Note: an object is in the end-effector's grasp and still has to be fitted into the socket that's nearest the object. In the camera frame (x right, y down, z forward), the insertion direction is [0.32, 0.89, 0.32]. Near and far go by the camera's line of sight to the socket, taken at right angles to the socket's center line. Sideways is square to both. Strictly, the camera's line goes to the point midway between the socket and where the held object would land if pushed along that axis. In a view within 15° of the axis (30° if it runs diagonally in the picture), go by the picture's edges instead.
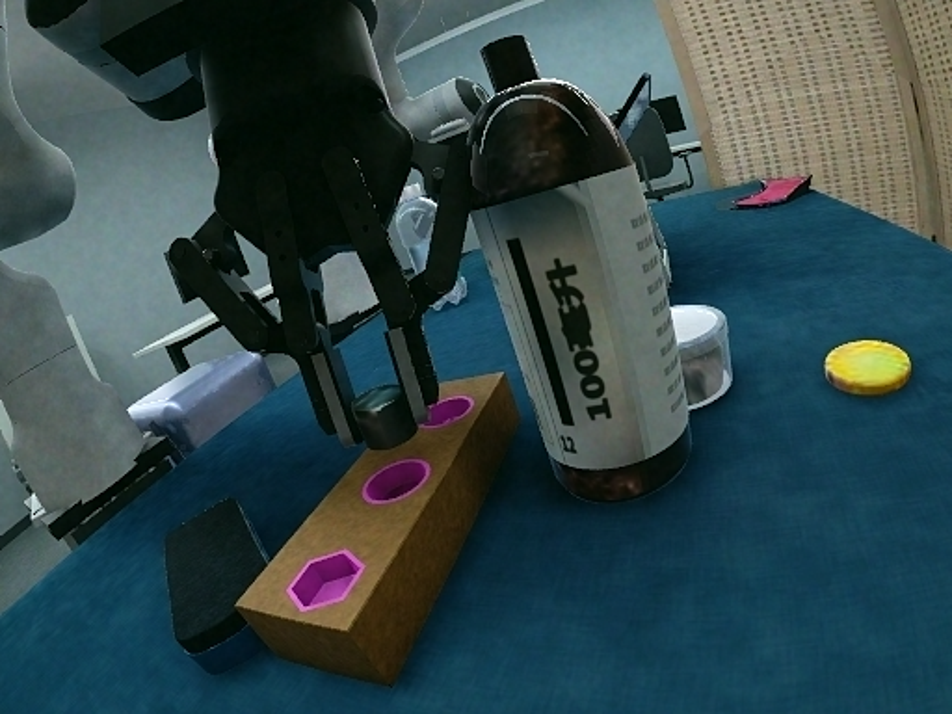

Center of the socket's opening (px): (395, 480)
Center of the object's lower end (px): (391, 435)
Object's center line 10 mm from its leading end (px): (383, 414)
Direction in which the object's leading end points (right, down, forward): [0.26, 0.90, 0.34]
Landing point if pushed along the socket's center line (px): (411, 478)
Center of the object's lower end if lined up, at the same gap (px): (375, 438)
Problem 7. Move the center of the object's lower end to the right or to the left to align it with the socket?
Left
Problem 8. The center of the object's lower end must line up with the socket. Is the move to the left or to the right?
Left
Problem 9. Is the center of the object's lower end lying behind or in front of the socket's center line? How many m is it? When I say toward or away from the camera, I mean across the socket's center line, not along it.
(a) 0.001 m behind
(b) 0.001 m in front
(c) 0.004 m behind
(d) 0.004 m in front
d
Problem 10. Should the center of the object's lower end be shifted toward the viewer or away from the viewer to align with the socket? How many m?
0.004 m away
